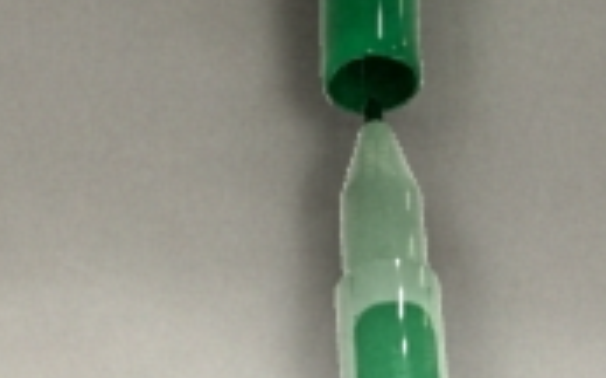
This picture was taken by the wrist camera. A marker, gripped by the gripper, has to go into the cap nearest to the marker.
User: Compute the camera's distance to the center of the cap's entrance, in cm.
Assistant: 21.5 cm
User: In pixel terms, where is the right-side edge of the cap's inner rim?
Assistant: [416, 80]
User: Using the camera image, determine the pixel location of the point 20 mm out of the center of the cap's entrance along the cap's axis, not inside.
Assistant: [380, 248]
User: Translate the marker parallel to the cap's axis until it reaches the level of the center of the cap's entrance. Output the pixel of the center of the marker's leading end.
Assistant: [371, 89]
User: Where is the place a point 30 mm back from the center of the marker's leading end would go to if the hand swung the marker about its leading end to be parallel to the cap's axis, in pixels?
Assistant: [384, 341]
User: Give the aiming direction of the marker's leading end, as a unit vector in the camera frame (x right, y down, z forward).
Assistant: [-0.01, -0.91, 0.41]
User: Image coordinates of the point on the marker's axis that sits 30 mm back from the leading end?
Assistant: [390, 331]
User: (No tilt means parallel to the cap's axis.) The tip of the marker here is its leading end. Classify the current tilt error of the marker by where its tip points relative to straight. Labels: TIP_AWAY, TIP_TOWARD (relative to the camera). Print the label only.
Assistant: TIP_AWAY
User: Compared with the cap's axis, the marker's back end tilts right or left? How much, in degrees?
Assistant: Right, 1°
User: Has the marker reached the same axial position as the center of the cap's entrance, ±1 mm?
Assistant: Yes
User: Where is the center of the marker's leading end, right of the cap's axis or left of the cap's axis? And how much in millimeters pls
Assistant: 0 mm
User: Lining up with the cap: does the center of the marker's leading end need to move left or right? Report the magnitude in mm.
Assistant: 0 mm
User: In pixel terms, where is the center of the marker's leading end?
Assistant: [372, 91]
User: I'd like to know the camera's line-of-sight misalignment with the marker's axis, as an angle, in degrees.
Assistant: 49°
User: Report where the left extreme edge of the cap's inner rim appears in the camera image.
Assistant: [329, 88]
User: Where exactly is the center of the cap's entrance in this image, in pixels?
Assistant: [372, 84]
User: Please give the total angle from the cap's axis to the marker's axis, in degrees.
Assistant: 3°
